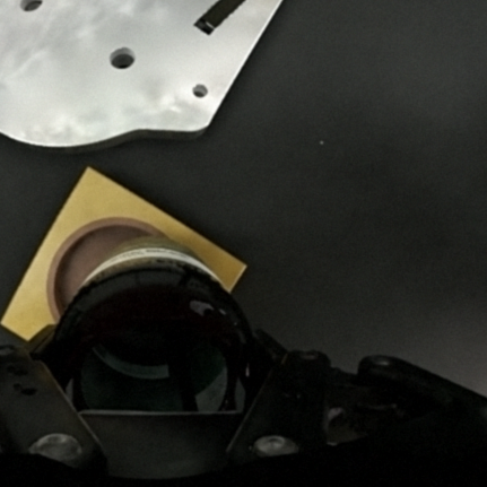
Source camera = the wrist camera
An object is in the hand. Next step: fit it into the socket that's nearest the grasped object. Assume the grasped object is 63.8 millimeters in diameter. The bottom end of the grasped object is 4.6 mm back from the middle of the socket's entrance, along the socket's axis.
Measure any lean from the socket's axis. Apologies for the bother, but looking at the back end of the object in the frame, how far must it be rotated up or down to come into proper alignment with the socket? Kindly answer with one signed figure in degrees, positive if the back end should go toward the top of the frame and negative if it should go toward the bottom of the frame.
+5°
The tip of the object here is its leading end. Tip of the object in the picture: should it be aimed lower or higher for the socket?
lower
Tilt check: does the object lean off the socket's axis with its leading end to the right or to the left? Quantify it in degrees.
0°
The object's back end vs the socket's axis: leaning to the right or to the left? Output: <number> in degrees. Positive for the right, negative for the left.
0
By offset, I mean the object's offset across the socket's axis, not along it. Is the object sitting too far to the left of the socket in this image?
No
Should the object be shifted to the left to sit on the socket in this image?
Yes
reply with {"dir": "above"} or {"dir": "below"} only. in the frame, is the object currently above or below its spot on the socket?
{"dir": "below"}
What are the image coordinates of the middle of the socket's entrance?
(117, 290)
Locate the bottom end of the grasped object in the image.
(151, 298)
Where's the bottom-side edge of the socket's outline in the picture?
(119, 353)
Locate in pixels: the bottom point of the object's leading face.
(151, 354)
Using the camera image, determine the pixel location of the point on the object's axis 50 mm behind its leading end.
(152, 330)
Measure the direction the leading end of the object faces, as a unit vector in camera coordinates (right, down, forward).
[-0.07, -0.29, 0.96]
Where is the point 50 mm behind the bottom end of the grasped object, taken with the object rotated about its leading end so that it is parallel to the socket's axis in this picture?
(151, 320)
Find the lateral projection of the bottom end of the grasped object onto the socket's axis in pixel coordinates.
(116, 291)
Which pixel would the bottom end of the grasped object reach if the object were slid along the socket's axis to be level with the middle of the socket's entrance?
(151, 297)
